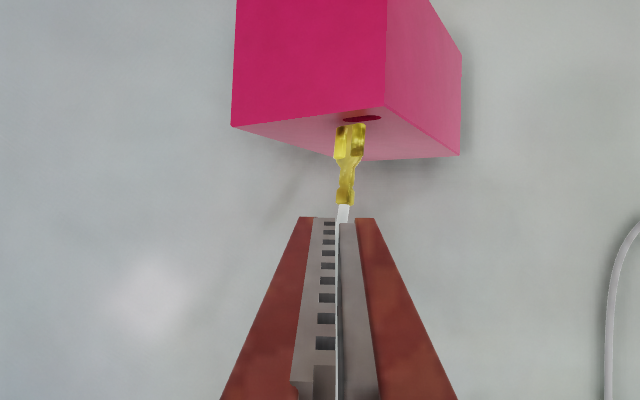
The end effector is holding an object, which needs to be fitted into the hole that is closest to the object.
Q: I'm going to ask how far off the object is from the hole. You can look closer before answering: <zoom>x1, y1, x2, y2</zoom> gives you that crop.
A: <zoom>280, 90, 440, 250</zoom>
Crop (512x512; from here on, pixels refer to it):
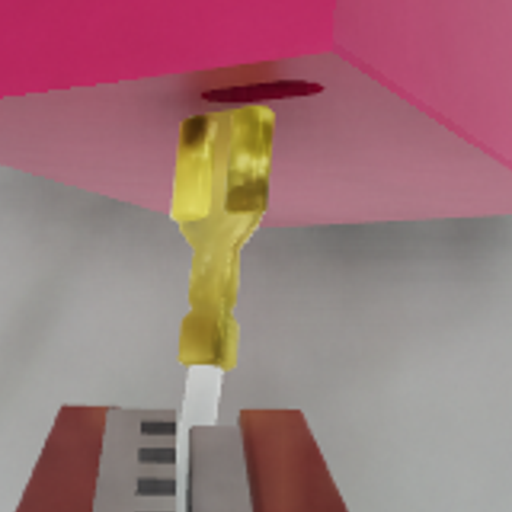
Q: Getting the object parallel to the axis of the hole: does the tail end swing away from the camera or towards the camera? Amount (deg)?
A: away, 11 degrees
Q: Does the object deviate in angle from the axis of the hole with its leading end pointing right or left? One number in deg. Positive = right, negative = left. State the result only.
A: 0
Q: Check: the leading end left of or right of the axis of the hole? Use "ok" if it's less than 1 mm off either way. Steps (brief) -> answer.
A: Leading end at (226, 109), hole at (261, 92)
Gap along the axis ≈ 0.4 mm
Pushed straight in, it lands at (226, 104)
Its miss has a component of 33.9 px left
Scale that way ≈ 14.78 px/mm
Offset = 33.9 / 14.78 = 2.3 mm
Final answer: left
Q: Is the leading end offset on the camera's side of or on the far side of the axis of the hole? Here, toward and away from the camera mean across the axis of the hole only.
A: far side
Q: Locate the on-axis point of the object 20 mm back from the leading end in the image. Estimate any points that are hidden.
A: (214, 391)
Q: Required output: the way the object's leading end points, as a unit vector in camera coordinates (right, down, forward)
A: [0.06, -0.97, 0.24]
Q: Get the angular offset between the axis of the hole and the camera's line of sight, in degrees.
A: 75 degrees
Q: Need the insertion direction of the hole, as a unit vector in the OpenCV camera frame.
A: [0.04, -1.00, 0.04]
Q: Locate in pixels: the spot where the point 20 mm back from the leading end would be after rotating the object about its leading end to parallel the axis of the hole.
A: (216, 398)
